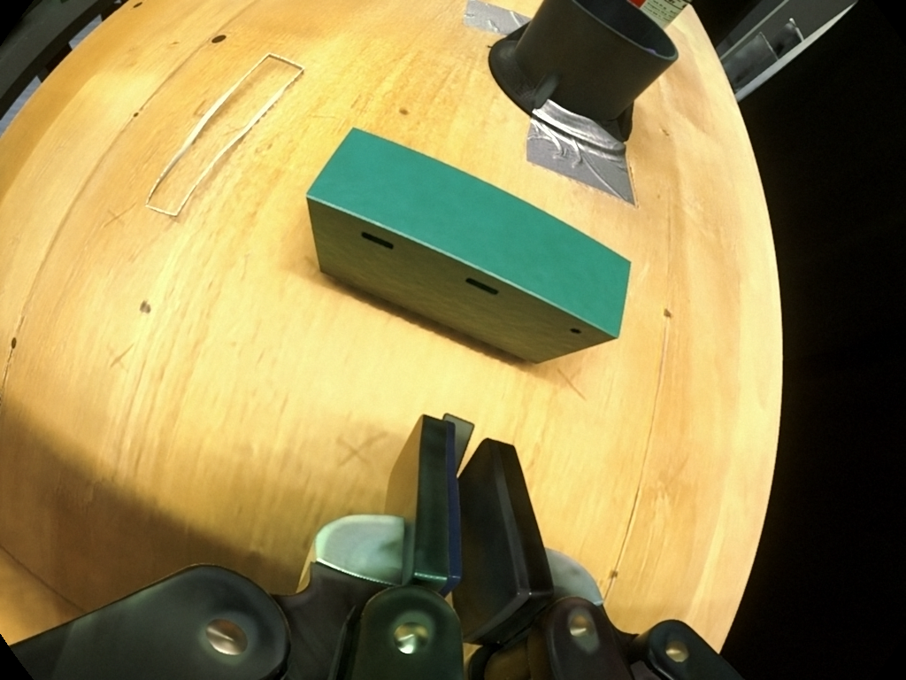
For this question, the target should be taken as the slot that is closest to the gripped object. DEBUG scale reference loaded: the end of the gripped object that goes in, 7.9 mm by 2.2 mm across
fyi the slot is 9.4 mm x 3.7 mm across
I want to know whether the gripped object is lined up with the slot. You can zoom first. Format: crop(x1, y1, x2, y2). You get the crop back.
crop(360, 240, 590, 470)
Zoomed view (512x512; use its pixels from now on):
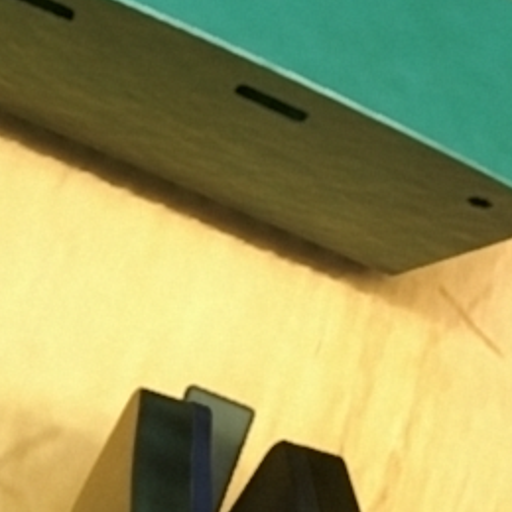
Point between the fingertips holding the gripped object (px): (199, 496)
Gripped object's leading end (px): (223, 395)
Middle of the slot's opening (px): (271, 103)
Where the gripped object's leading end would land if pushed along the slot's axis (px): (320, 111)
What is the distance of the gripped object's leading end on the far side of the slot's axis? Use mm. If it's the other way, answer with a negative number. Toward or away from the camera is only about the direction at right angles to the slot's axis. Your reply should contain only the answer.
-2
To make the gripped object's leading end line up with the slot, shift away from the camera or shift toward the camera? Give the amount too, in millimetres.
Away, 2 mm
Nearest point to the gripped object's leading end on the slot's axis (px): (171, 379)
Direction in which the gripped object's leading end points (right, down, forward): [0.34, -0.89, 0.29]
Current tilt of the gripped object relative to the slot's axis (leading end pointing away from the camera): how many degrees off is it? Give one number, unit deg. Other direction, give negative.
1
